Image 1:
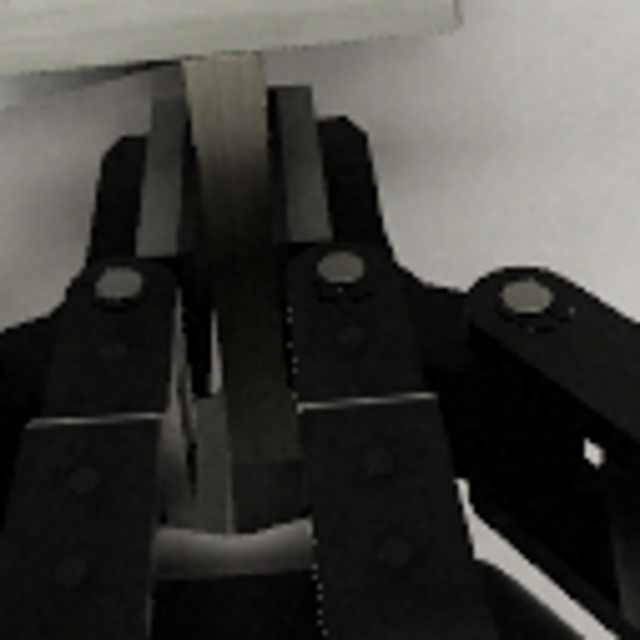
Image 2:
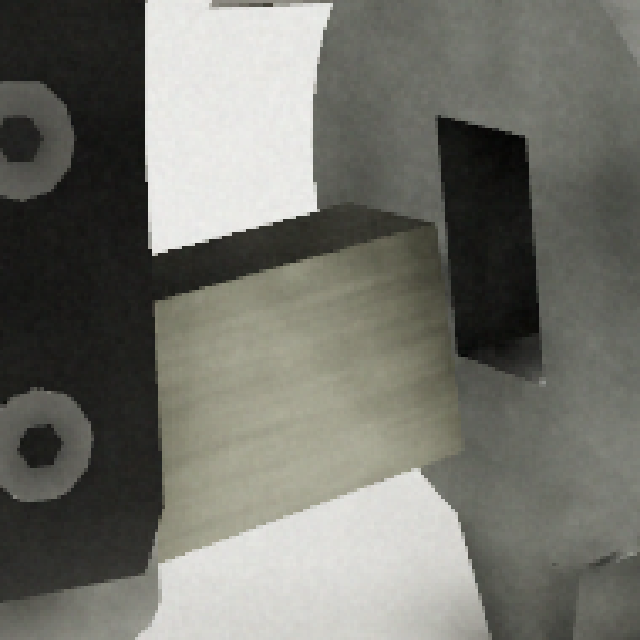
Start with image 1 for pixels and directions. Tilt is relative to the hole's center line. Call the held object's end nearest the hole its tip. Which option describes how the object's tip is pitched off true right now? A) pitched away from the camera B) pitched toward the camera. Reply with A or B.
B
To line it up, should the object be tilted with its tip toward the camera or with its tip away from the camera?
Tilt it 2° with its tip away from the camera.
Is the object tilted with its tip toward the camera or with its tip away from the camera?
It's tilted 2° with its tip toward the camera.
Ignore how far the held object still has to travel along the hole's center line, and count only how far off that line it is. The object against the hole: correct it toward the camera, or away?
toward the camera
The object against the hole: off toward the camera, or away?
away
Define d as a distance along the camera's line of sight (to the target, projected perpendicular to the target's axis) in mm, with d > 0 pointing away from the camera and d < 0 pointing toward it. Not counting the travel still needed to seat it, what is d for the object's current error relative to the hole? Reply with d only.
4.1
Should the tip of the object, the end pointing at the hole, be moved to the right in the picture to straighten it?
No
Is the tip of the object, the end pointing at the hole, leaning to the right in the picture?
Yes
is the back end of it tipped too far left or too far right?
left
